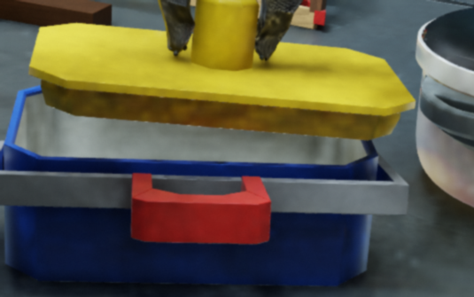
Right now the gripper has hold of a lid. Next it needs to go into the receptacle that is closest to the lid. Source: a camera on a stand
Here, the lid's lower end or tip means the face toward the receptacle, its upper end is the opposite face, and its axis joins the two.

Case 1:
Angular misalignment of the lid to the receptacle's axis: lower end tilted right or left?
Left
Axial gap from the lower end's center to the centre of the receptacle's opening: 11.4 mm

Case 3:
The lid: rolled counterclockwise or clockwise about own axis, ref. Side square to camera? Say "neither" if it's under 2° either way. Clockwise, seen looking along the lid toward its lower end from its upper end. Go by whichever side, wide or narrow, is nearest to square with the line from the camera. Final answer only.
Counterclockwise

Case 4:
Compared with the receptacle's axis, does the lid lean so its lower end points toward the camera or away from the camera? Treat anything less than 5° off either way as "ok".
ok

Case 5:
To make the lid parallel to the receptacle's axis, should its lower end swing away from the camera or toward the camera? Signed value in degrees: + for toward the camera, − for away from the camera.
-3

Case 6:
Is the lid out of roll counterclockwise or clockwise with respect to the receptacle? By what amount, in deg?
Counterclockwise, 1°
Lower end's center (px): [216, 99]
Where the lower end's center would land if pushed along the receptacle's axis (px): [215, 131]

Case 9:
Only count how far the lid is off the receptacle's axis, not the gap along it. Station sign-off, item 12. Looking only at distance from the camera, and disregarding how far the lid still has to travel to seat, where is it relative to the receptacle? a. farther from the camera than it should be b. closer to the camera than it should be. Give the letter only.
b

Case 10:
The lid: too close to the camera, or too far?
Too close
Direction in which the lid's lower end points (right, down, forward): [-0.12, 0.94, 0.32]
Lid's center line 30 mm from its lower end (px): [226, 12]
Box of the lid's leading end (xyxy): [42, 60, 397, 143]

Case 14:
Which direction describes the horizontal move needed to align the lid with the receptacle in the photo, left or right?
Left

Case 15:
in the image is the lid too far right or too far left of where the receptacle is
too far right
